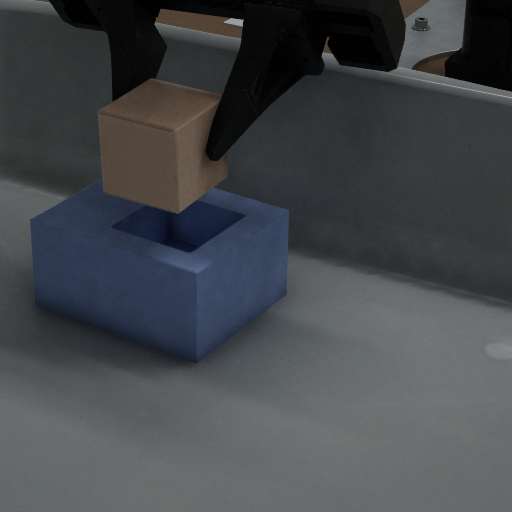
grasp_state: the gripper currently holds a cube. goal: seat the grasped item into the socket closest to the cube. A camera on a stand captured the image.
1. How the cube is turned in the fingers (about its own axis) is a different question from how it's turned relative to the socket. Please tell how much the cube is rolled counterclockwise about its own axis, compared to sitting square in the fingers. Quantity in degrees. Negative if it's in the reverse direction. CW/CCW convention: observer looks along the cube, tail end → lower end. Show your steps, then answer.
Across its lower end, its midline runs from [129, 175] to [204, 196]
Square in the fingers, that would run from [125, 178] to [208, 192]
So it's rolled about 10° clockwise
So: -10
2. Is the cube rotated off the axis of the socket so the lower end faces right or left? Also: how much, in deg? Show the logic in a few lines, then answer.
Lower end at [166, 185]
30 mm back along its center line: [163, 131]
If it were straight, that would be at [165, 130]
The difference has a component of 2.0 px left
At about 2.06 px/mm, that's 2.0 / 2.06 = 1.0 mm
Its tail end leans asin(1.0 / 30) = 2° that way, so its lower end points right
So: Right, 2°
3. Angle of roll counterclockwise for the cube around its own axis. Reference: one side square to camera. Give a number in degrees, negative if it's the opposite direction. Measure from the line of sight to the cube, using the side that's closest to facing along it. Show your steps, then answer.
Across its lower end, its midline runs from [129, 175] to [204, 196]
Square to the camera, that would run from [121, 187] to [211, 183]
So it's rolled about 35° clockwise
So: -35
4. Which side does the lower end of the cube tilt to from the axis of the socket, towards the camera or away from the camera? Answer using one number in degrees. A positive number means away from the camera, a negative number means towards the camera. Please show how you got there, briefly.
If it were straight, the cube would be seen about 65° from end-on
It's seen about 63° from end-on
Its tail end leans 65 - 63 = 2° towards the camera, so its lower end points away from the camera
So: 2
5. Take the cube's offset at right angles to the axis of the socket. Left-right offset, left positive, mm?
6.1 mm
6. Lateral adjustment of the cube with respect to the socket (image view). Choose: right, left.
Right
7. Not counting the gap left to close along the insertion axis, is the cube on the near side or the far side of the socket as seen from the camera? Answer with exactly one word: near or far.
near
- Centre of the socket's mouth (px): [178, 221]
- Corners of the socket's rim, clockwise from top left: [109, 227], [168, 191], [247, 215], [190, 253]
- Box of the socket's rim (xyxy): [109, 191, 247, 253]
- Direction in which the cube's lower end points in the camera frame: [0.01, 0.86, 0.50]
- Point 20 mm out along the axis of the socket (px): [178, 185]
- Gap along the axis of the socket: 25.7 mm
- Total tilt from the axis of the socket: 3°
